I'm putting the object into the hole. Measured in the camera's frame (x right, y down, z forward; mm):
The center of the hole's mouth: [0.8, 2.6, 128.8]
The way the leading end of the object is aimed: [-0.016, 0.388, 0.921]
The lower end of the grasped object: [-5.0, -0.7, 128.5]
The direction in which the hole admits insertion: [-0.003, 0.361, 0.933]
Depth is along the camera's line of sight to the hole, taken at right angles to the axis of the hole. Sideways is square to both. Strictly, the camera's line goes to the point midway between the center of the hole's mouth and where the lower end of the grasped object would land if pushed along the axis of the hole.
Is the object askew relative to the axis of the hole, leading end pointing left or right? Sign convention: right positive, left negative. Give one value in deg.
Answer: -0.8

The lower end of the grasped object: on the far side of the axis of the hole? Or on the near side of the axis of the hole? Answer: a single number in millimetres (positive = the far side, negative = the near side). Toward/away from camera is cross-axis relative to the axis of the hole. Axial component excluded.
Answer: 3

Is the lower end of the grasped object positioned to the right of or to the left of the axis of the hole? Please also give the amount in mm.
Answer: left, 6 mm

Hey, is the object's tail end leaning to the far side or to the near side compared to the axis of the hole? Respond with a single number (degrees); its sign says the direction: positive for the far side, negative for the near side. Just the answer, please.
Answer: 1.7
